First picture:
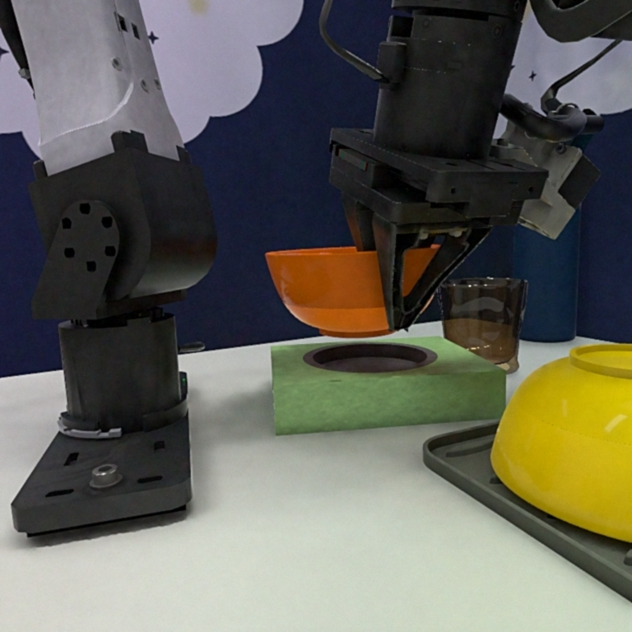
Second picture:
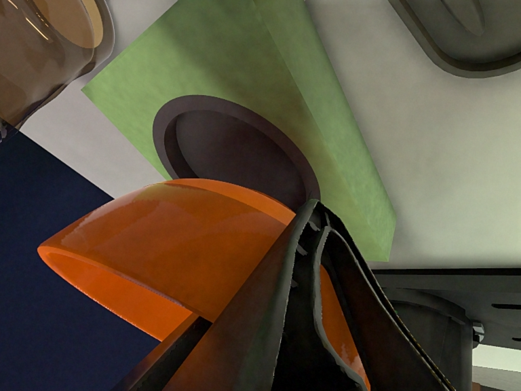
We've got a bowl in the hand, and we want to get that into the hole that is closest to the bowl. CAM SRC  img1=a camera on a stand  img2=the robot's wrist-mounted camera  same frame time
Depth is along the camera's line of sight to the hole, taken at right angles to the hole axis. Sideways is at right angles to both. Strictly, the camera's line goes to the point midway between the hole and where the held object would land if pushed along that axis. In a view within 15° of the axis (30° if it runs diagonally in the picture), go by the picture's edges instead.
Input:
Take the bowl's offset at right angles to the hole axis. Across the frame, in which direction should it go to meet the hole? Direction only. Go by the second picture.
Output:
left
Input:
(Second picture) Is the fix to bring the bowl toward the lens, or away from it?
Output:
Away from the lens, 11.8 mm.
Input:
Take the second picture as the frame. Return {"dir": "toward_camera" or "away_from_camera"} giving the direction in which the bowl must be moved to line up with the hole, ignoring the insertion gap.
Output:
{"dir": "away_from_camera"}
